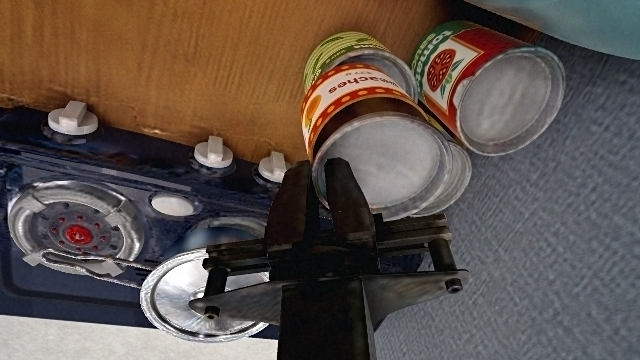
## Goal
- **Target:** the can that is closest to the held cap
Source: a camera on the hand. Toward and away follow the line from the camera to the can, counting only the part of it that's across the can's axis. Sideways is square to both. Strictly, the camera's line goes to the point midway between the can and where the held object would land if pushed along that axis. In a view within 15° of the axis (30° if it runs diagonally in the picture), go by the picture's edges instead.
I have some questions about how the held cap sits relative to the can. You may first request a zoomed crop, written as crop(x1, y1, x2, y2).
crop(240, 40, 470, 270)
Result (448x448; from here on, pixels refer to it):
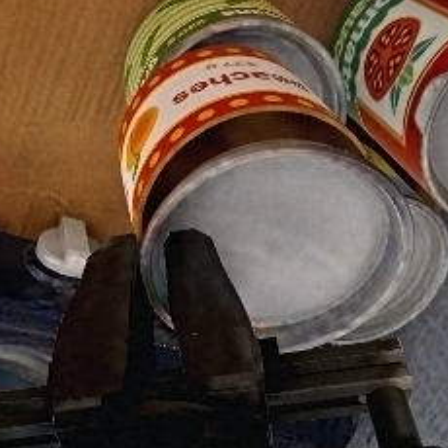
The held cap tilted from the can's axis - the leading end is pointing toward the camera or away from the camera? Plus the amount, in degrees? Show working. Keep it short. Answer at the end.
Leading end at (270, 241)
10 mm back along its center line: (277, 267)
If it were straight, that would be at (282, 262)
The difference has a component of 2.7 px away from the camera
At about 3.31 px/mm, that's 2.7 / 3.31 = 0.8 mm
Its back end leans asin(0.8 / 10) = 5° that way, so its leading end points toward the camera
Answer: Toward, 5 degrees
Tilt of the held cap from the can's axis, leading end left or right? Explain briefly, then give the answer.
Leading end at (270, 241)
10 mm back along its center line: (277, 267)
If it were straight, that would be at (282, 262)
The difference has a component of 6.7 px left
At about 4.18 px/mm, that's 6.7 / 4.18 = 1.6 mm
Its back end leans asin(1.6 / 10) = 9° that way, so its leading end points right
Answer: Right
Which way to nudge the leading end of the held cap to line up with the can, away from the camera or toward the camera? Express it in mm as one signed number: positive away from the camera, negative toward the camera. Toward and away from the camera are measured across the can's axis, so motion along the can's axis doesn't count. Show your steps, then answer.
Leading end at (270, 241), can at (259, 223)
Gap along the axis ≈ 9.1 mm
Pushed straight in, it lands at (261, 223)
Its miss has a component of 1.2 px away from the camera
Scale that way ≈ 3.17 px/mm
Offset = 1.2 / 3.17 = 0.4 mm
Answer: -0.4
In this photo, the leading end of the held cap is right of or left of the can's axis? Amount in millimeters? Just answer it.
Right, 0.5 mm
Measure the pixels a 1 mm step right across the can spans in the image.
3.8
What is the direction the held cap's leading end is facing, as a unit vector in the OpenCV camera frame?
[-0.04, -0.66, 0.75]
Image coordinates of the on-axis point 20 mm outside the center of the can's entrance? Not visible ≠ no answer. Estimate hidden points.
(280, 263)
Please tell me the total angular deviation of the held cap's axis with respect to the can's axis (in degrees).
10 degrees
